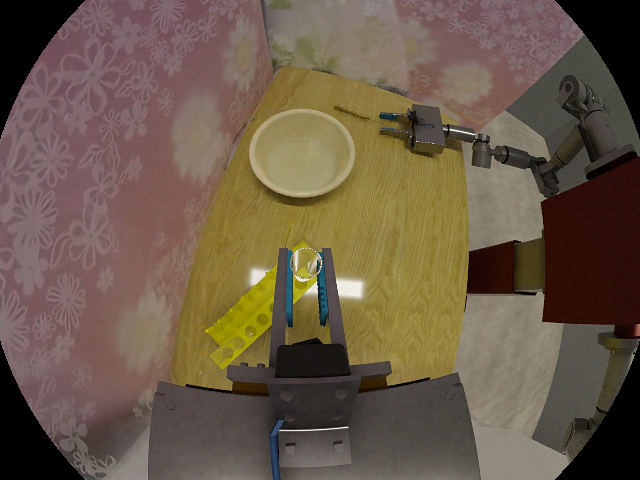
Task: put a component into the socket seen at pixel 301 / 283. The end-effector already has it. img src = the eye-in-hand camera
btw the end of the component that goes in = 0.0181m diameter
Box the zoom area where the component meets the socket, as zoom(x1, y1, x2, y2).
zoom(240, 250, 340, 350)
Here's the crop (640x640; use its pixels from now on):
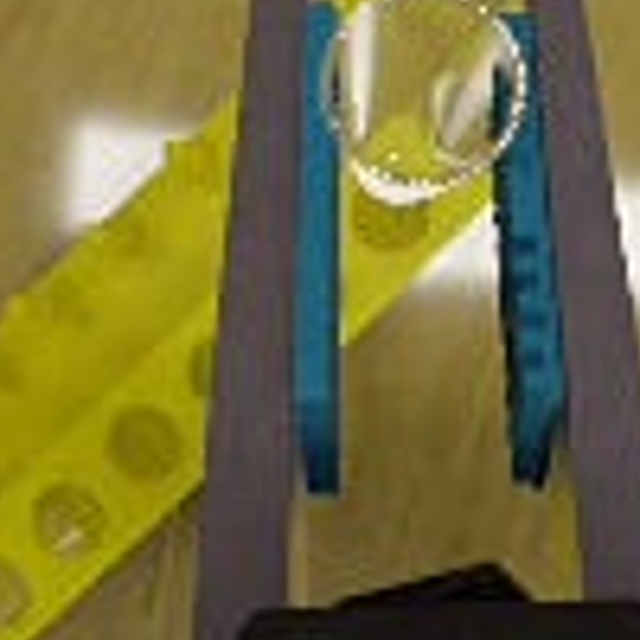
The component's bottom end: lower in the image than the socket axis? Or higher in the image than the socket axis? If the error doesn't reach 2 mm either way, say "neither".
higher
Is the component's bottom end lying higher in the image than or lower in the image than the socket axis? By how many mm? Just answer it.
higher, 11.3 mm
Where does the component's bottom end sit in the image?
(399, 159)
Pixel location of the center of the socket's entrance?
(390, 212)
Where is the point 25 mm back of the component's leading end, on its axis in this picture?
(401, 154)
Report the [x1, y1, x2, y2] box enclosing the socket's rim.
[351, 173, 430, 251]
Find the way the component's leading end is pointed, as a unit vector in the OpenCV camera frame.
[-0.09, 0.19, 0.98]
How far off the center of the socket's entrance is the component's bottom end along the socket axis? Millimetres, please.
Hard to tell when looking along the axis: about 90 to 132 mm. A look from the side would settle it.
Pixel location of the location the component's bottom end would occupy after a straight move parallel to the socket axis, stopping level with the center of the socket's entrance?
(393, 171)
